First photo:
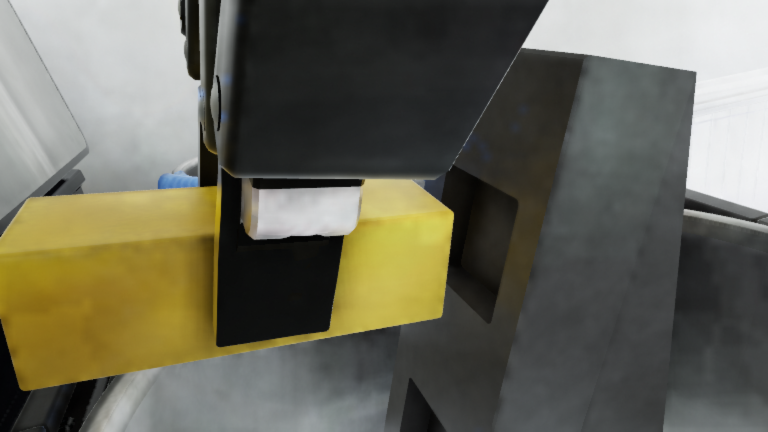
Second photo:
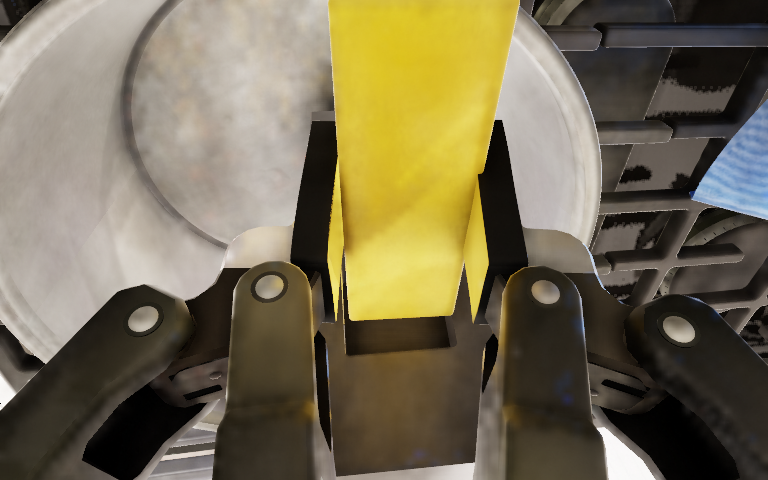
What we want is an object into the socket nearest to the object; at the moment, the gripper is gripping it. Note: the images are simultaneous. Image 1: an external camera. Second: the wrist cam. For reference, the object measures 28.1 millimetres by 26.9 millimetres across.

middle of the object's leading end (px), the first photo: (423, 241)
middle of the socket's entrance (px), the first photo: (467, 238)
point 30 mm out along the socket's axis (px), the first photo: (356, 241)
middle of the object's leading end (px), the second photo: (397, 279)
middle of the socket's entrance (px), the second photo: (396, 303)
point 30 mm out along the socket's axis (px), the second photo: (400, 245)
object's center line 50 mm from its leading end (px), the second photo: (406, 133)
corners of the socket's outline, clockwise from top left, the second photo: (340, 264), (440, 257), (458, 346), (345, 356)
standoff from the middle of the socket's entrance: 13 mm
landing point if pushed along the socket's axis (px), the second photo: (395, 301)
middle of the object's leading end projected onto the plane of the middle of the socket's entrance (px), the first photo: (467, 240)
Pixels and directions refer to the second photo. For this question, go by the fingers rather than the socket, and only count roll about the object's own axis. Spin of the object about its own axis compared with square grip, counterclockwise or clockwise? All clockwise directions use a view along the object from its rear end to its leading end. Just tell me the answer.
counterclockwise
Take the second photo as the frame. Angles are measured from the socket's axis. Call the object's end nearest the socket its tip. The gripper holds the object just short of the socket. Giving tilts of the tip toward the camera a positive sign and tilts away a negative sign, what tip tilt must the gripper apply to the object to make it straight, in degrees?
-5°
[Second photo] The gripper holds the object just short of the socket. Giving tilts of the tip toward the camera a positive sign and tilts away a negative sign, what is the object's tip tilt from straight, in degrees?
+5°
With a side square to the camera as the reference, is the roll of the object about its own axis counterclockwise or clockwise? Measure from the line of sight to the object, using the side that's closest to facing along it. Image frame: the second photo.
counterclockwise
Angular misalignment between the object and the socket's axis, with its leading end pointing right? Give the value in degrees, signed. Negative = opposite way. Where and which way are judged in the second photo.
+1
